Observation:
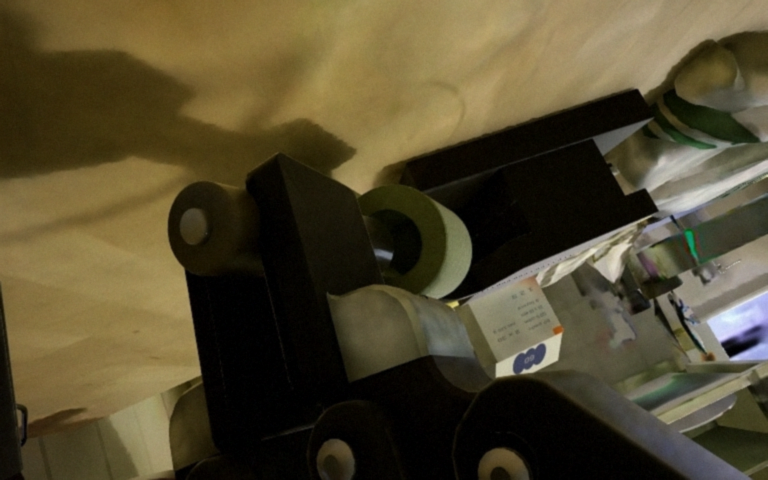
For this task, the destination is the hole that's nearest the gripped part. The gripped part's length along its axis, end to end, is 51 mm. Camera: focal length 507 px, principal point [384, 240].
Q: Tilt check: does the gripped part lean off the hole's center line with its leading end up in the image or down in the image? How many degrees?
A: 3° up
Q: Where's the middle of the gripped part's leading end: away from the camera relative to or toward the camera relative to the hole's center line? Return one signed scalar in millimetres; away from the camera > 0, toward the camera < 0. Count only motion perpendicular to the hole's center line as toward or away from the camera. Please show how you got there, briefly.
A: Leading end at [368, 247], hole at [389, 242]
Gap along the axis ≈ 4.1 mm
Pushed straight in, it lands at [375, 248]
Its miss has a component of 12.3 px away from the camera
Scale that way ≈ 3.94 px/mm
Offset = 12.3 / 3.94 = 3.1 mm
Final answer: 3.1
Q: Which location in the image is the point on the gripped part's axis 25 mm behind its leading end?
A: [306, 241]
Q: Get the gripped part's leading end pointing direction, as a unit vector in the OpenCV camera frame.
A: [0.43, 0.05, 0.90]
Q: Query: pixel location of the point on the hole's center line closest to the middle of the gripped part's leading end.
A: [382, 241]
